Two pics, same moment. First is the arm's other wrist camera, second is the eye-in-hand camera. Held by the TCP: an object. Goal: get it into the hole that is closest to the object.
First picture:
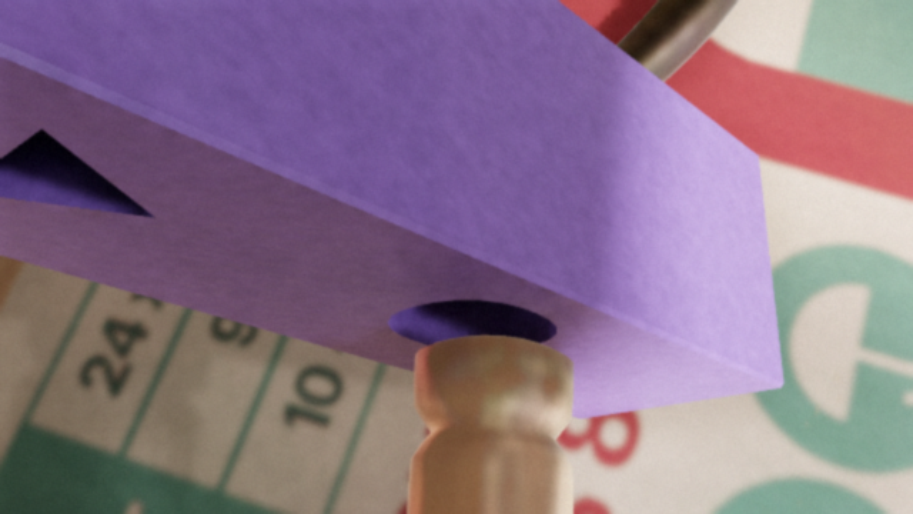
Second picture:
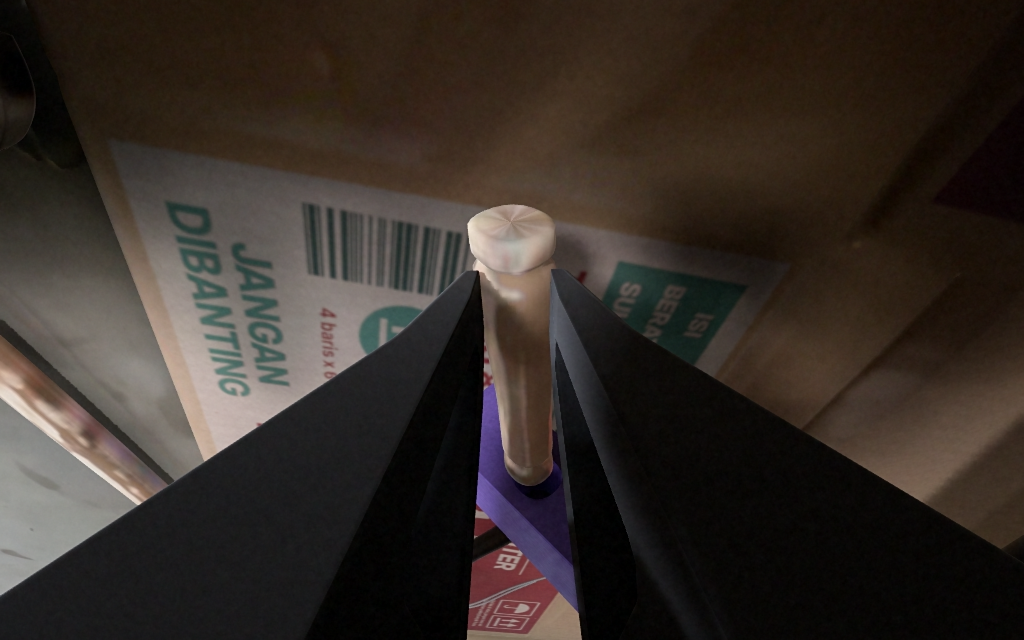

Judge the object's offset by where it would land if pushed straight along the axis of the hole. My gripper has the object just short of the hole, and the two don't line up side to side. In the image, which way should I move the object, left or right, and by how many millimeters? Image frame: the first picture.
Left, 2.1 mm

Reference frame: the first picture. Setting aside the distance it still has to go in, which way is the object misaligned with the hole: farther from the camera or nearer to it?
Farther
